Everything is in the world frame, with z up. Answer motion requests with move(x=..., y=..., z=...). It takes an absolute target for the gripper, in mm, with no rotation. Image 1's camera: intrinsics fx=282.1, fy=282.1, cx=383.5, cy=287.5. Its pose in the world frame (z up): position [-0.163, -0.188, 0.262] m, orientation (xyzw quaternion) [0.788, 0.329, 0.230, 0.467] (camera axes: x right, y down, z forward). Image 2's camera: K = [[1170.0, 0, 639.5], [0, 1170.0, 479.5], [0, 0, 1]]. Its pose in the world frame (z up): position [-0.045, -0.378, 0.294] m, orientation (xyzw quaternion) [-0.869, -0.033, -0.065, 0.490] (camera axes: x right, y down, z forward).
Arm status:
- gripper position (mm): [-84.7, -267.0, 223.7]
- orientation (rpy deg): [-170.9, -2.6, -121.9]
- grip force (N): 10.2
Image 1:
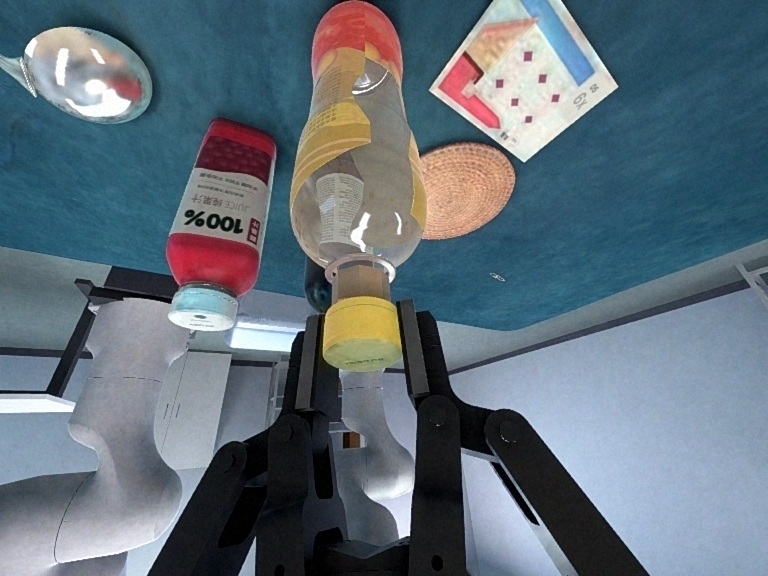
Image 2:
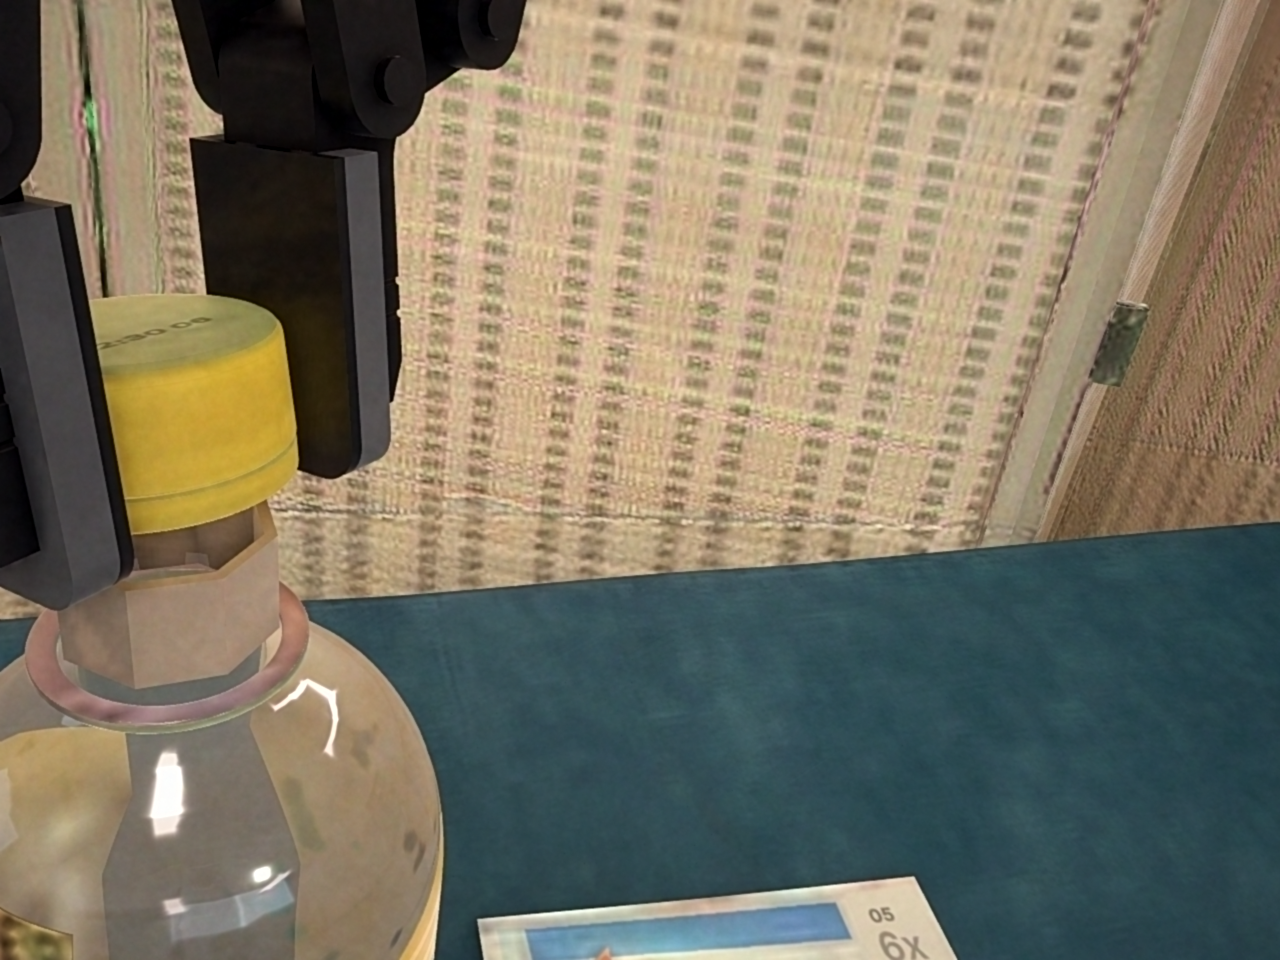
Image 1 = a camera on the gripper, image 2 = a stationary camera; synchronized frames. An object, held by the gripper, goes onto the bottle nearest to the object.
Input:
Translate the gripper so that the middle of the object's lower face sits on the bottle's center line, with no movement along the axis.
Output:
move(x=-83.9, y=-268.7, z=223.7)
